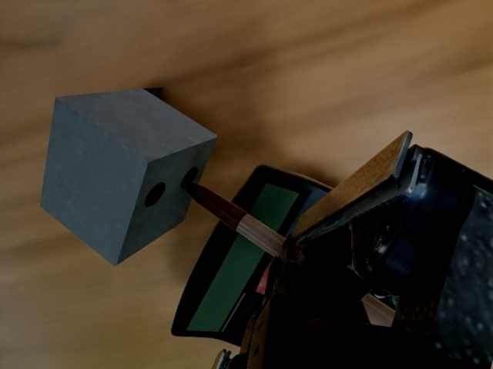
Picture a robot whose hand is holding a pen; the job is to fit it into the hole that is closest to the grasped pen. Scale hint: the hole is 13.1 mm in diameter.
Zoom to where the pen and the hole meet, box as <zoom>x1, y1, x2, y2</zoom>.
<zoom>160, 150, 260, 250</zoom>
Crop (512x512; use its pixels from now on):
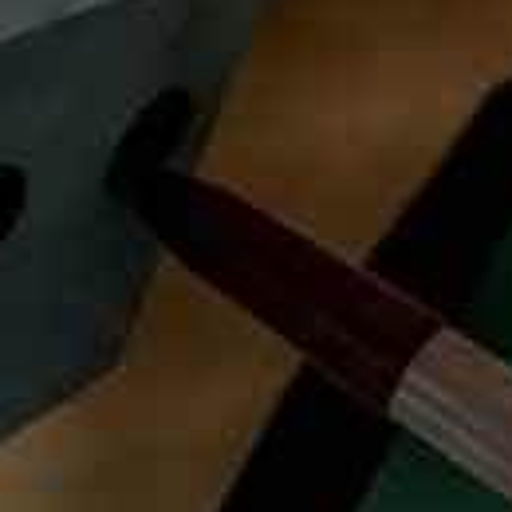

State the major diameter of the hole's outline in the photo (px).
133

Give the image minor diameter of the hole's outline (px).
49

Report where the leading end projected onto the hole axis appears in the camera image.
(154, 147)

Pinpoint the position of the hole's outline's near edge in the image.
(127, 127)

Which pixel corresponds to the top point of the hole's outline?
(187, 87)

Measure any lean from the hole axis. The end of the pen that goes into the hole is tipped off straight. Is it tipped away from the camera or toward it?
away

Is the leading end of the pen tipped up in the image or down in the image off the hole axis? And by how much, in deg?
0.6 deg down

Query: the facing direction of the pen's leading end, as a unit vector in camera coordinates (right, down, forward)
[-0.81, -0.52, 0.27]

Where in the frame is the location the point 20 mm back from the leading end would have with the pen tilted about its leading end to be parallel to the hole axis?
(297, 291)

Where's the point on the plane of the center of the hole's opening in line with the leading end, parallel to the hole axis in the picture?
(125, 173)

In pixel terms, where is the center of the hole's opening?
(148, 143)

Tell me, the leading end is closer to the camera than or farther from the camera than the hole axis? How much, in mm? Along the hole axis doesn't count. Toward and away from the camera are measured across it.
0.3 mm closer
